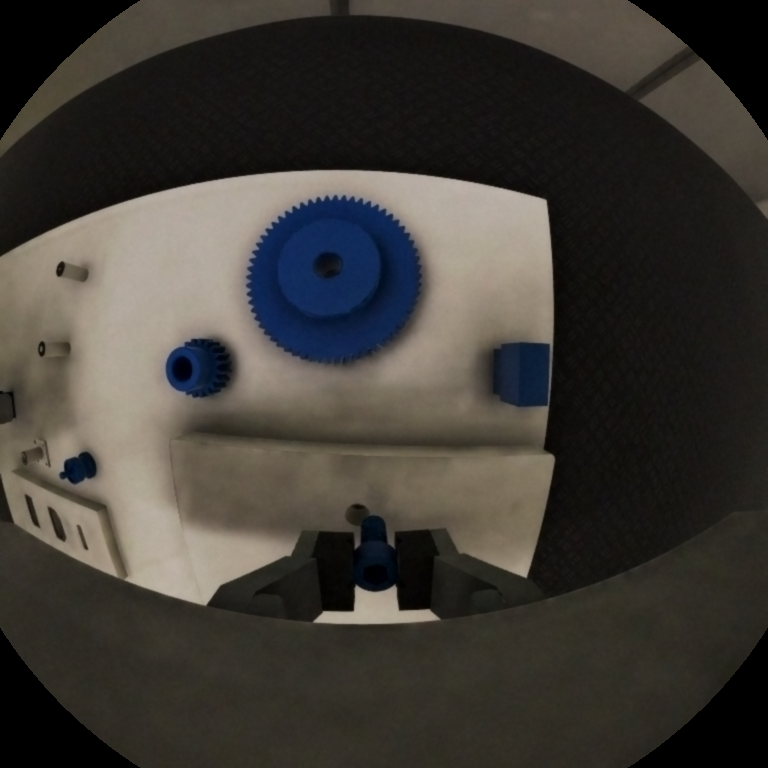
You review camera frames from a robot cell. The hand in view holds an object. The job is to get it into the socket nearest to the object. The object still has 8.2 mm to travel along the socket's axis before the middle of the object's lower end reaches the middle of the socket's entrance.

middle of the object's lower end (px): [373, 525]
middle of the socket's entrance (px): [357, 515]
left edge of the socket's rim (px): [345, 514]
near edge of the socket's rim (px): [357, 504]
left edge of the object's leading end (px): [360, 524]
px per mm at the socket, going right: 2.8
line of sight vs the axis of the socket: 29 degrees
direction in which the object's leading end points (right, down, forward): [-0.05, -0.06, 1.00]
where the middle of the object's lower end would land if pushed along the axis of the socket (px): [372, 513]
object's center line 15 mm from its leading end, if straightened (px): [374, 549]

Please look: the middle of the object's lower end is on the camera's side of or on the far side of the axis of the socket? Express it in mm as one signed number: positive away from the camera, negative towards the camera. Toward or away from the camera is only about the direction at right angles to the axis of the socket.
-1

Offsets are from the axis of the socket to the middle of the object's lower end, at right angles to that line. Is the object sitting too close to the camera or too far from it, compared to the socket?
Too close
